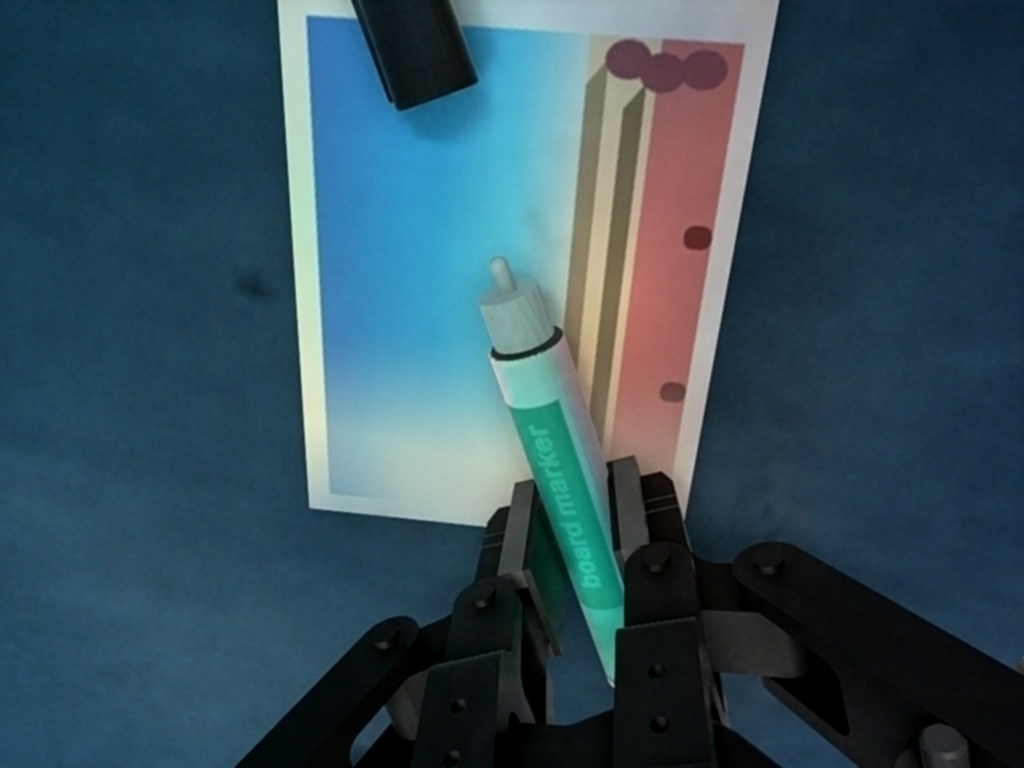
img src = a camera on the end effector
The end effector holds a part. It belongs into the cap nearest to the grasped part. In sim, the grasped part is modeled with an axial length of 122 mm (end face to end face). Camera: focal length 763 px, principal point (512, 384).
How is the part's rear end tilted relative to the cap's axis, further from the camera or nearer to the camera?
Further
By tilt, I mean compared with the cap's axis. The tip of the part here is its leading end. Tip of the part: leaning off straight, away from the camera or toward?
Toward
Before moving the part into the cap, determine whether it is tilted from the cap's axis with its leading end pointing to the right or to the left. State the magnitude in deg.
Right, 0.3°
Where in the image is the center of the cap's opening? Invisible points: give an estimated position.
(438, 97)
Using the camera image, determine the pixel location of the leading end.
(496, 256)
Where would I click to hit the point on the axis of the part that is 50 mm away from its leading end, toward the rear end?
(568, 466)
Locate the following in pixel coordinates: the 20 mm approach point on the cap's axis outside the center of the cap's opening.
(474, 200)
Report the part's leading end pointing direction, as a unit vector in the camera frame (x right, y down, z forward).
[-0.31, -0.86, -0.41]
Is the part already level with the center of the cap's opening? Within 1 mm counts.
No
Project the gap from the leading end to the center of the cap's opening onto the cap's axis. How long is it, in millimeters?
30 mm
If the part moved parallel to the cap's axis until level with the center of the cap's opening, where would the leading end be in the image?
(440, 97)
